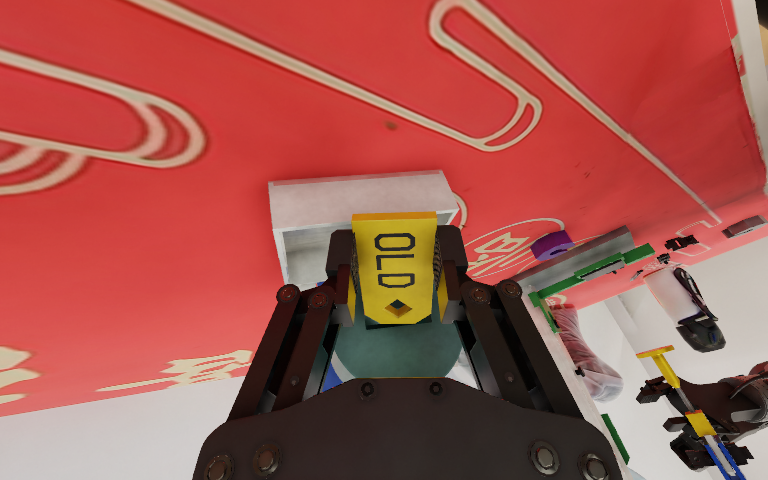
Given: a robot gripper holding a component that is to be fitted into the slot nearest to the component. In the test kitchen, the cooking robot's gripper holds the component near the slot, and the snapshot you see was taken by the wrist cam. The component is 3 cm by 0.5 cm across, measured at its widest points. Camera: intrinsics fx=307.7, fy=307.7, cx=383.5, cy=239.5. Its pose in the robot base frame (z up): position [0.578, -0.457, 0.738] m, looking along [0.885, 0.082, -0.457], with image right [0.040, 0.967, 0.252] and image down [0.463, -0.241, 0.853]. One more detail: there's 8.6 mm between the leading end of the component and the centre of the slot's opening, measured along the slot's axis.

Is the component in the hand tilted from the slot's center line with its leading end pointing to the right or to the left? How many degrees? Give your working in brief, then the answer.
Leading end at (398, 319)
50 mm back along its center line: (394, 236)
If it were straight, that would be at (427, 277)
The difference has a component of 28.0 px to the left
At about 2.78 px/mm, that's 28.0 / 2.78 = 10.1 mm
Its tail end leans asin(10.1 / 50) = 12° that way, so its leading end points to the right
Final answer: 12° right
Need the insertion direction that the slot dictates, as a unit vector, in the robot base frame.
[0.98, -0.21, 0.00]
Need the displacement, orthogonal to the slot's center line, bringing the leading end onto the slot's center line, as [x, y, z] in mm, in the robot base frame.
[0.6, 2.9, -3.2]
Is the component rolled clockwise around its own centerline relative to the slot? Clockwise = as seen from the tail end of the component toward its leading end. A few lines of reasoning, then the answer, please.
Across its leading end, its midline runs from (377, 319) to (418, 319)
Matched to the slot, that would run from (378, 323) to (417, 316)
So it's rolled about 12° clockwise
Final answer: yes
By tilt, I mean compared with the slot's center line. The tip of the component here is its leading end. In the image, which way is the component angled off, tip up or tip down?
Tip down
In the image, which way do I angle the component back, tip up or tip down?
Tip up
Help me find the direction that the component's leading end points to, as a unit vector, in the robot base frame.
[0.92, -0.09, 0.39]
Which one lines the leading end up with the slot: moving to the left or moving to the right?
right
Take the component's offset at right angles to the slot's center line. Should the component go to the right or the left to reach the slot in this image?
The right
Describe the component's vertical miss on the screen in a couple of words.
Too far down
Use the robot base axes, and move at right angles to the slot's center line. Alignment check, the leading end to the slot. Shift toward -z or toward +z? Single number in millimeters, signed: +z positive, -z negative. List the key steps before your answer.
Move to the right ≈ 2.0 mm, along [0.20, 0.95, 0.25]
Move toward the bottom of the picture ≈ -3.8 mm, along [-0.05, -0.25, 0.97]
z: 2.0 × 0.25 + -3.8 × 0.97 = -3.2 mm
Final answer: -3.2
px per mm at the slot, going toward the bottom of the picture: 2.0
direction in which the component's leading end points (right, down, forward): [0.05, 0.78, 0.62]
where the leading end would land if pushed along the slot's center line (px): (394, 324)
